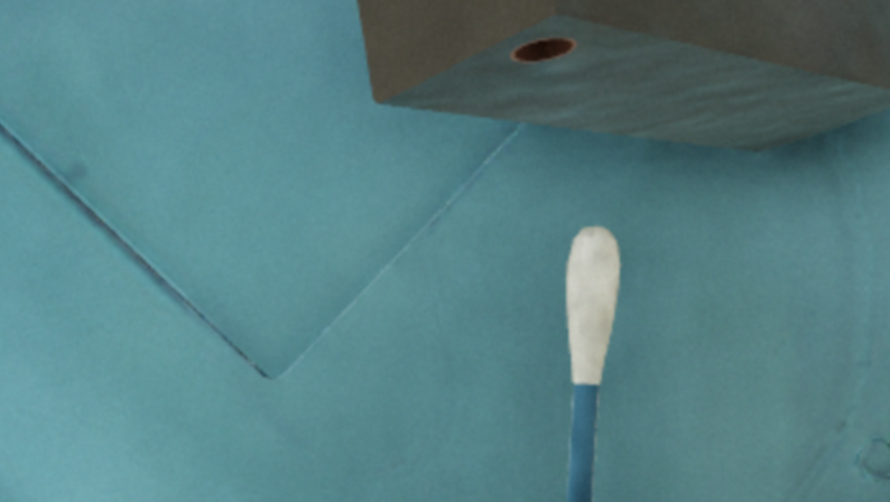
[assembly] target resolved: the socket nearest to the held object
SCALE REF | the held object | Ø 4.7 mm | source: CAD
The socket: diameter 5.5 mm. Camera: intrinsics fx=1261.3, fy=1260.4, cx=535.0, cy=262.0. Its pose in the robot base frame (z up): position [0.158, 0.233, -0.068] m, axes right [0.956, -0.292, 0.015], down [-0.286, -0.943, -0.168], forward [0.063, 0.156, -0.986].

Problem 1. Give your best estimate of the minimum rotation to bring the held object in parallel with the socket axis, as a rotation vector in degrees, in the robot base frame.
[0, 0, 14]

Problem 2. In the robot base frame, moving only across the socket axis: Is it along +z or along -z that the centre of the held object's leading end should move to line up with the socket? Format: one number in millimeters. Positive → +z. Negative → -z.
2

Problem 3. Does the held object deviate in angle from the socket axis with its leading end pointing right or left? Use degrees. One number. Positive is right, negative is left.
14

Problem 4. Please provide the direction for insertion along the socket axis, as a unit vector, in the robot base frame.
[0.12, 0.99, 0.00]

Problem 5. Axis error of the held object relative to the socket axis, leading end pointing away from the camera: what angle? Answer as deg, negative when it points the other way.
2

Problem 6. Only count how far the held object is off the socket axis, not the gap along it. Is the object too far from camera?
Yes

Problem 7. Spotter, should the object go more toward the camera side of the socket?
Yes
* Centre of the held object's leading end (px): (596, 226)
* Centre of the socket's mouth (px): (543, 50)
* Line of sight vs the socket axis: 71 deg
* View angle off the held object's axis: 78 deg
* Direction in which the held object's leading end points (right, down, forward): [0.07, -0.98, 0.17]
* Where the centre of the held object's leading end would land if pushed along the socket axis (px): (563, 53)
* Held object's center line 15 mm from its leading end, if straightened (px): (627, 388)
